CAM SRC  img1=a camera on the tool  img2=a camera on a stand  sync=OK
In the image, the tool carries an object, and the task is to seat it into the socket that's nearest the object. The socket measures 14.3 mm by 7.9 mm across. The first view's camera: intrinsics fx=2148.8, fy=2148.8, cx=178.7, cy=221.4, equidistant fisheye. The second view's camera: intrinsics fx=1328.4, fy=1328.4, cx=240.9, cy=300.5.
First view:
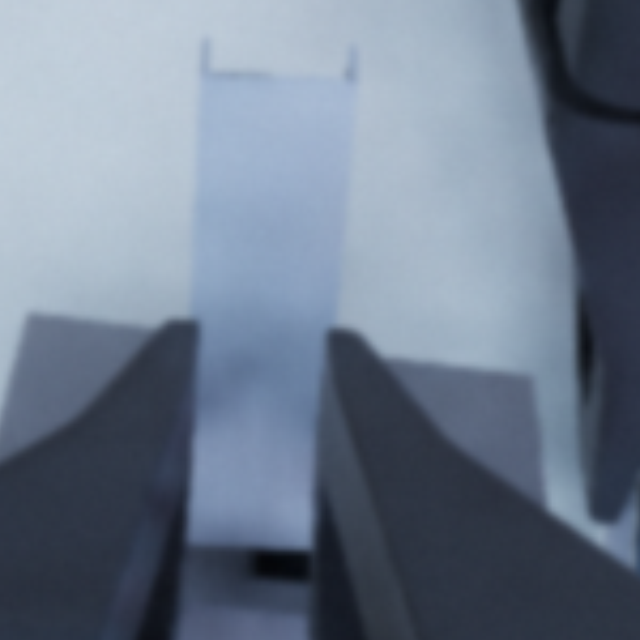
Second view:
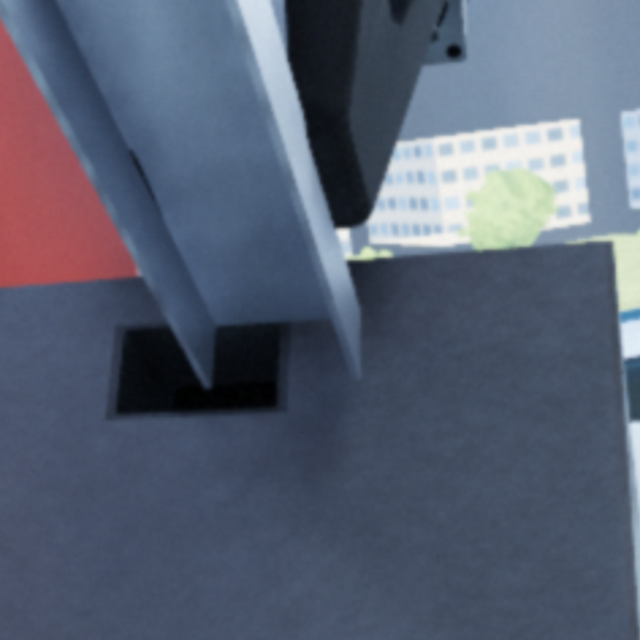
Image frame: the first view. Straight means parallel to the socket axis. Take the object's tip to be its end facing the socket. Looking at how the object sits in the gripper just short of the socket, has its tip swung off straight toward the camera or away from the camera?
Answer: Its tip has swung 5° away from the camera.

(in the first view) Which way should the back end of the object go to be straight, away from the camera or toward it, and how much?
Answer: Away from the camera, 5 degrees.

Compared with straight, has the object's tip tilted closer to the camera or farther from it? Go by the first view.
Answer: Farther from the camera.

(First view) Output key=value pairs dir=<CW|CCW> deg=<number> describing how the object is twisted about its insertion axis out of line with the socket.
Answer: dir=CCW deg=2

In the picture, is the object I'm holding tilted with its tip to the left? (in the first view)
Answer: No

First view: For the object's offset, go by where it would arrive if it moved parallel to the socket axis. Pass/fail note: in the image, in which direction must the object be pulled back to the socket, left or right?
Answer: Right

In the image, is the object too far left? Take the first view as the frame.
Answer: Yes

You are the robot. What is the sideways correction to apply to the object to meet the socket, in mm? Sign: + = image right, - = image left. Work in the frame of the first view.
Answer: +8 mm
